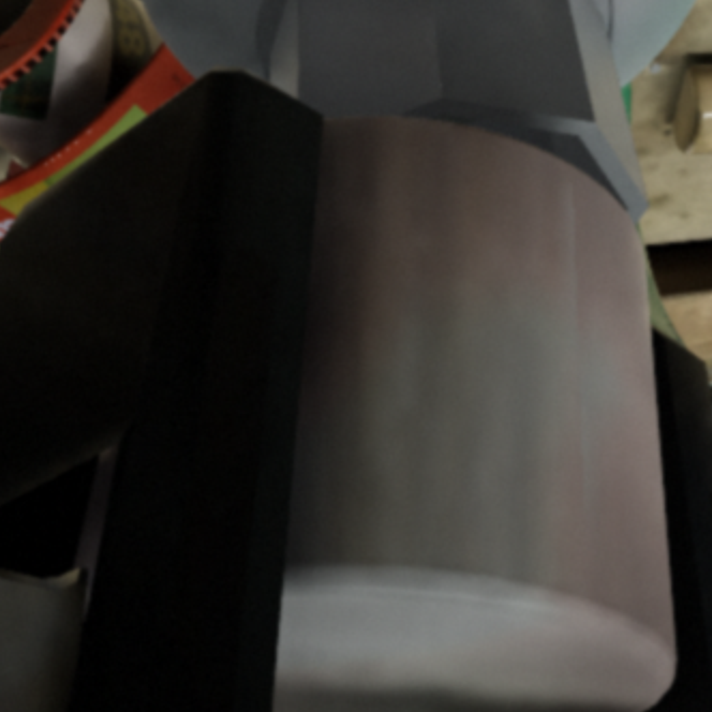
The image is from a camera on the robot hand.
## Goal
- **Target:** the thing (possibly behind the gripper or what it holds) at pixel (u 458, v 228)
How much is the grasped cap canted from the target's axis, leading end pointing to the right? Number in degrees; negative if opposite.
7
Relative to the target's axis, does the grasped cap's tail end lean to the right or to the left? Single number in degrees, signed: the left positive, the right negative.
7
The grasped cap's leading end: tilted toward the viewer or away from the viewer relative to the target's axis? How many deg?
2° toward
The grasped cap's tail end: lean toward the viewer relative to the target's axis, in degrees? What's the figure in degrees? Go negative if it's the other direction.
-2
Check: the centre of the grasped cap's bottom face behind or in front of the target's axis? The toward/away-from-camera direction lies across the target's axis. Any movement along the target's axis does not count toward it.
in front
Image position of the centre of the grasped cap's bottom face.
(397, 267)
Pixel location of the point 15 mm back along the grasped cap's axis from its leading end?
(380, 488)
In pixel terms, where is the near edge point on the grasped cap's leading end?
(375, 112)
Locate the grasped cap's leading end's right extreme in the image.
(643, 270)
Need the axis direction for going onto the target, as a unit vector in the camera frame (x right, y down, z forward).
[-0.09, -0.74, 0.66]
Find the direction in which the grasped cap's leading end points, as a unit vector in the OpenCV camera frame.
[0.04, -0.78, 0.63]
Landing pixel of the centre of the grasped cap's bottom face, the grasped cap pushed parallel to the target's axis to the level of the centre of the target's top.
(393, 213)
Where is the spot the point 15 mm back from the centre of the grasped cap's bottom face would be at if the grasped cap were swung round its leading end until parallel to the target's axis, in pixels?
(412, 482)
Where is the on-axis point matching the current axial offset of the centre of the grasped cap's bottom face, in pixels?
(464, 281)
